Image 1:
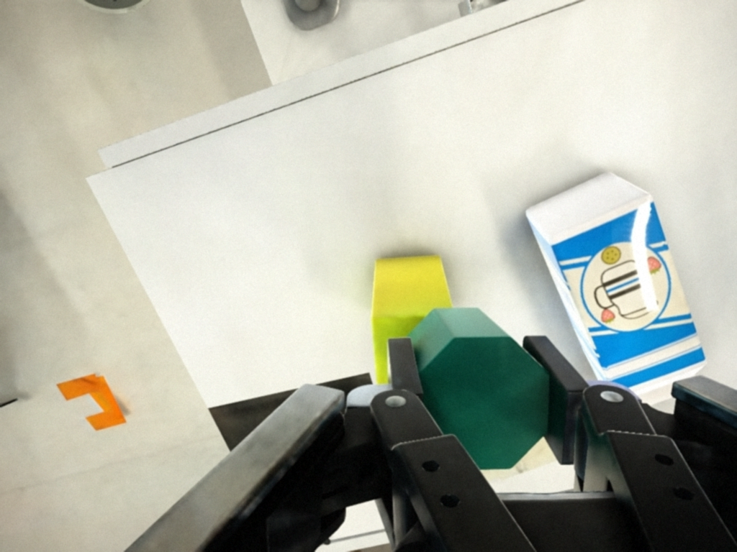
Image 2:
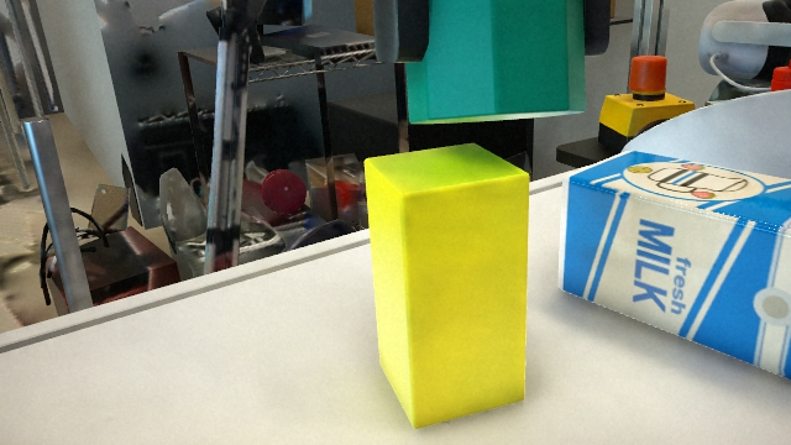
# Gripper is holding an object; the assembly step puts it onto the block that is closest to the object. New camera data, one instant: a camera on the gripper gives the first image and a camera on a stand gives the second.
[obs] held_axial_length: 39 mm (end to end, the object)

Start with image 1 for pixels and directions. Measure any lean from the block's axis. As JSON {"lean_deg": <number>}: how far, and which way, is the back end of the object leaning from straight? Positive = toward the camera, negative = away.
{"lean_deg": 14.1}

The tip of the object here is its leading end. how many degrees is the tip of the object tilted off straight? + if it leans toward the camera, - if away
-14.1°

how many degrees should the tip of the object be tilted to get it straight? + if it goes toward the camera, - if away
+14.1°

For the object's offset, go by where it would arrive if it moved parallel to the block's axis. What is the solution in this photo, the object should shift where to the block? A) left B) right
A

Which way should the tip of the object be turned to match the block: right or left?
Right

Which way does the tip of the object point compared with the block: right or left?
Left

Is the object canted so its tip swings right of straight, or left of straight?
Left
